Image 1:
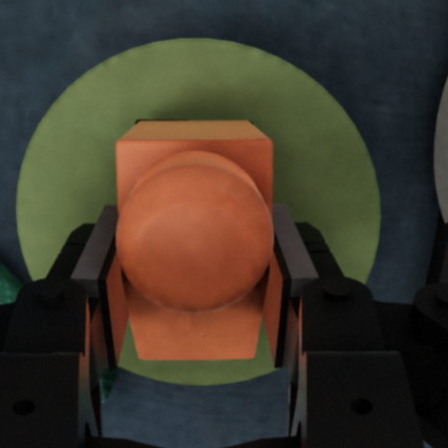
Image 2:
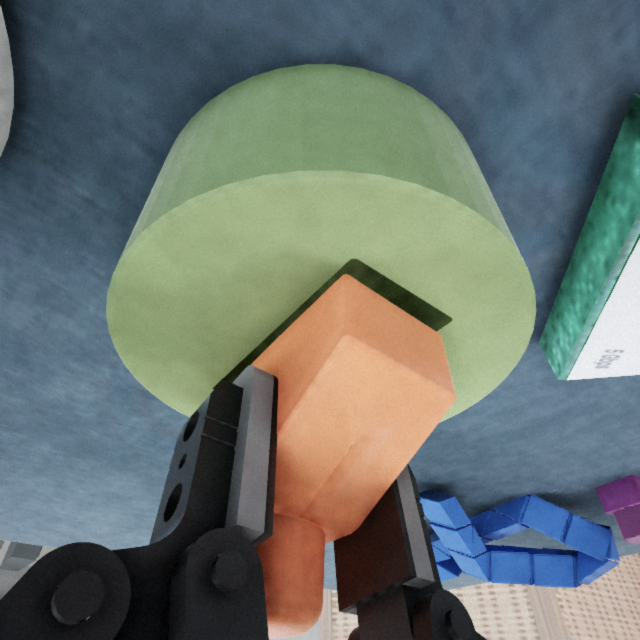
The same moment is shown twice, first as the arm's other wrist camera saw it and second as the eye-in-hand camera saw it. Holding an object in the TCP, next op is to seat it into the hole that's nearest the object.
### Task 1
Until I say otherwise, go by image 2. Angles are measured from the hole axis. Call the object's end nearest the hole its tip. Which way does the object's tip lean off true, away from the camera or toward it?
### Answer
Away
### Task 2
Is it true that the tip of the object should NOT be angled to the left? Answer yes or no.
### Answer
no
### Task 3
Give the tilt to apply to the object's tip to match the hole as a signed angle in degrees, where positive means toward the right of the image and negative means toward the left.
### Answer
-1.9°
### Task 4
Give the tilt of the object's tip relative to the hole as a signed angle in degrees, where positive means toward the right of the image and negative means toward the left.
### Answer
+1.9°
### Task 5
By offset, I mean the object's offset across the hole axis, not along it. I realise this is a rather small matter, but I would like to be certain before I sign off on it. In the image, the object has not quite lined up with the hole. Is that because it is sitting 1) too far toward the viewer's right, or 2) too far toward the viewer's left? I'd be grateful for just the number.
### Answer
2
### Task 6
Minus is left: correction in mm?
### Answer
1.6 mm
